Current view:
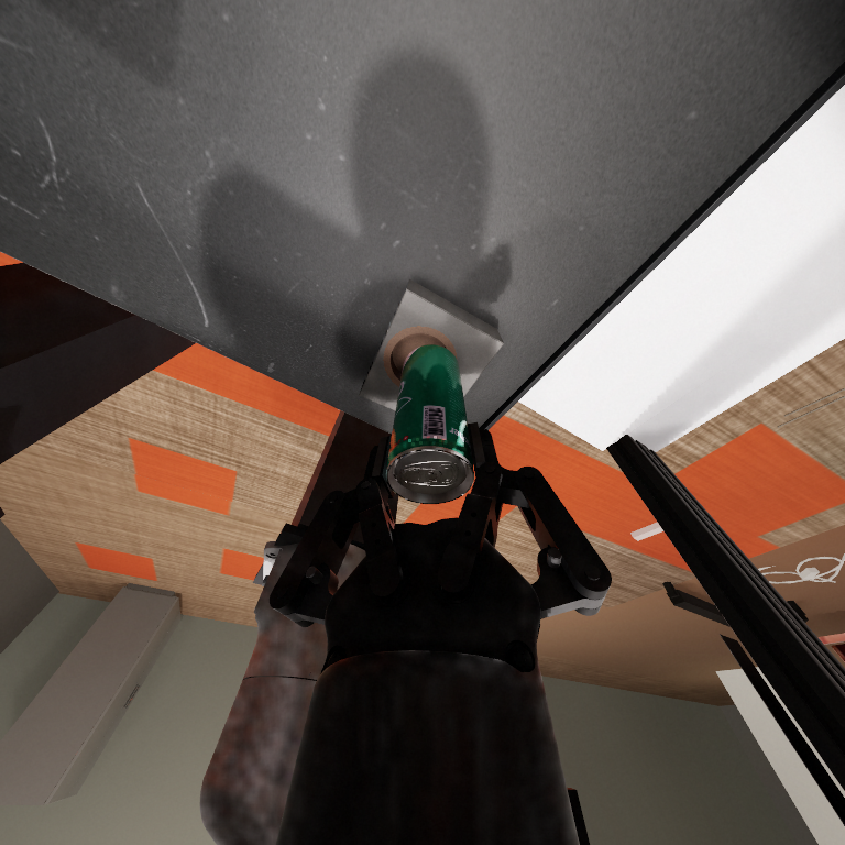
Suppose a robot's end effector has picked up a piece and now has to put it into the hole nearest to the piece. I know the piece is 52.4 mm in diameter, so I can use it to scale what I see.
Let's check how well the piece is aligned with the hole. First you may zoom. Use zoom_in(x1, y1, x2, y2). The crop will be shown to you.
zoom_in(330, 290, 540, 500)
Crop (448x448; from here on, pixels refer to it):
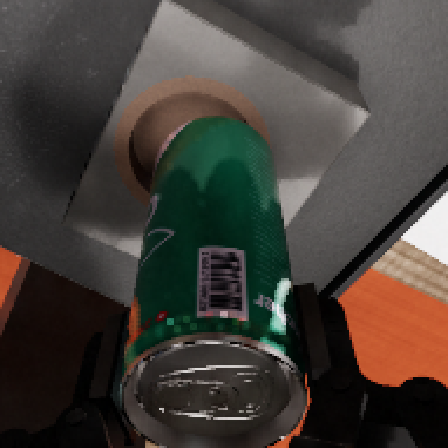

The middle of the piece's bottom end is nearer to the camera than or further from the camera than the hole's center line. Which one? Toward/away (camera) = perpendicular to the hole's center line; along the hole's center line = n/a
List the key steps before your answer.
Leading end at (214, 163), hole at (192, 154)
Gap along the axis ≈ 1.9 mm
Pushed straight in, it lands at (215, 161)
Its miss has a component of 5.9 px further from the camera
Scale that way ≈ 2.06 px/mm
Offset = 5.9 / 2.06 = 2.9 mm
Final answer: further

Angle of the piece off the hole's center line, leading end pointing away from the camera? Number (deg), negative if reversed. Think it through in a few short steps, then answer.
Leading end at (214, 163)
50 mm back along its center line: (214, 230)
If it were straight, that would be at (214, 227)
The difference has a component of 3.3 px further from the camera
At about 2.22 px/mm, that's 3.3 / 2.22 = 1.5 mm
Its tail end leans asin(1.5 / 50) = 2° that way, so its leading end points nearer to the camera
Final answer: -2

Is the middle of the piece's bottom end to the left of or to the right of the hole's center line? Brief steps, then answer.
Leading end at (214, 163), hole at (192, 154)
Gap along the axis ≈ 1.9 mm
Pushed straight in, it lands at (215, 161)
Its miss has a component of 23.2 px to the right
Scale that way ≈ 2.25 px/mm
Offset = 23.2 / 2.25 = 10.3 mm
Final answer: right

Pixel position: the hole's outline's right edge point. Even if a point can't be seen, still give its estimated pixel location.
(255, 157)

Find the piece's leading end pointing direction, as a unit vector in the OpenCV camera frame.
[0.03, -0.65, 0.76]

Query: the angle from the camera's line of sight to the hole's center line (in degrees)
27
